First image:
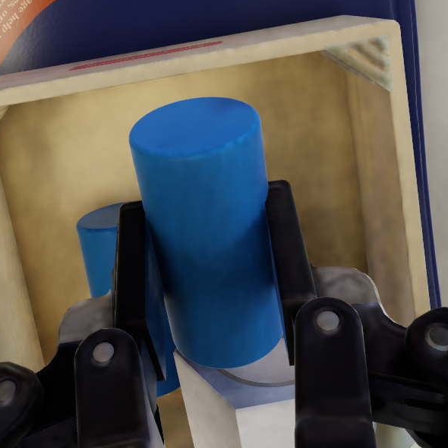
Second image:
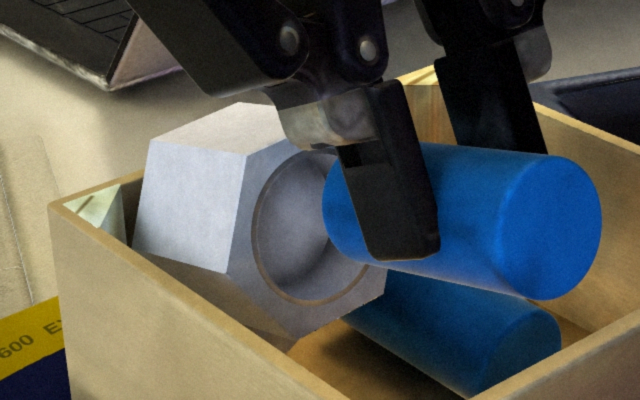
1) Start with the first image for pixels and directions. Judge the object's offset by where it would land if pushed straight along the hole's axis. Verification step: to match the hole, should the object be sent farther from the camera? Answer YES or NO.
YES
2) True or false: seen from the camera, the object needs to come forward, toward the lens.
False
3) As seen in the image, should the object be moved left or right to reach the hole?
Right
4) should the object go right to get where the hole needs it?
yes
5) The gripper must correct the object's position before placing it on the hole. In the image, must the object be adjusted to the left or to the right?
To the right
